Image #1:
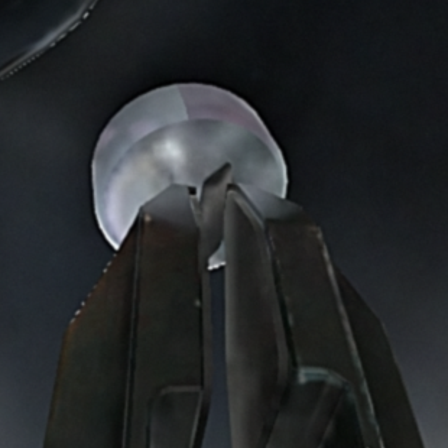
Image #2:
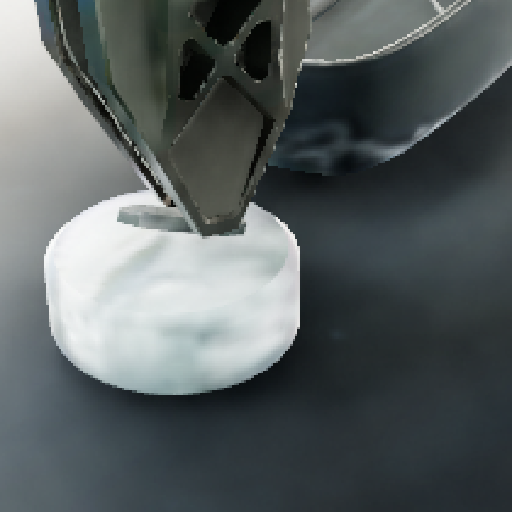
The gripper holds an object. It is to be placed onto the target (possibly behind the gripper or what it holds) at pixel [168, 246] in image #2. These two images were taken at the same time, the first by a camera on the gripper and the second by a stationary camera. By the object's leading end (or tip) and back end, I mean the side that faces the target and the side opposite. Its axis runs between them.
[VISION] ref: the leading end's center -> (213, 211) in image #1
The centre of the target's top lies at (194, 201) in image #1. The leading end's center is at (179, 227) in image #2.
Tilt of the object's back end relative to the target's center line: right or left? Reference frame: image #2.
Right

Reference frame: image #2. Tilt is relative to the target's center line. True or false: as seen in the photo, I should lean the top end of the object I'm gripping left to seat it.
True

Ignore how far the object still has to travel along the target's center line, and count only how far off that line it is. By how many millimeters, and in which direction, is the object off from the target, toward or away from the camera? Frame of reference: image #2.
2.0 mm toward the camera

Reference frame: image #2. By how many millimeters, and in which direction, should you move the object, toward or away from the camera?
2.0 mm away from the camera

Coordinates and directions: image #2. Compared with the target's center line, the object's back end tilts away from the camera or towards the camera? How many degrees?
16° away

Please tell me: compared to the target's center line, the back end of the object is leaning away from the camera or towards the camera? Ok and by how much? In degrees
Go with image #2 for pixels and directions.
16° away

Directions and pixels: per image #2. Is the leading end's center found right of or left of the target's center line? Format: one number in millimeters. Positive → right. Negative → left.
1.7

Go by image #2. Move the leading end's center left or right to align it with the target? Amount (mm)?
1.7 mm left
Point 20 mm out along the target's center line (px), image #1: (217, 269)
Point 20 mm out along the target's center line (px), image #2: (162, 127)
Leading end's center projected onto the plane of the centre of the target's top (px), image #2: (181, 253)
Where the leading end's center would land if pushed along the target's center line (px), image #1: (208, 197)

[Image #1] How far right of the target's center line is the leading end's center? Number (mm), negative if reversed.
2.6

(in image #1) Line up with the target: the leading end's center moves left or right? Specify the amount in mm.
2.6 mm left
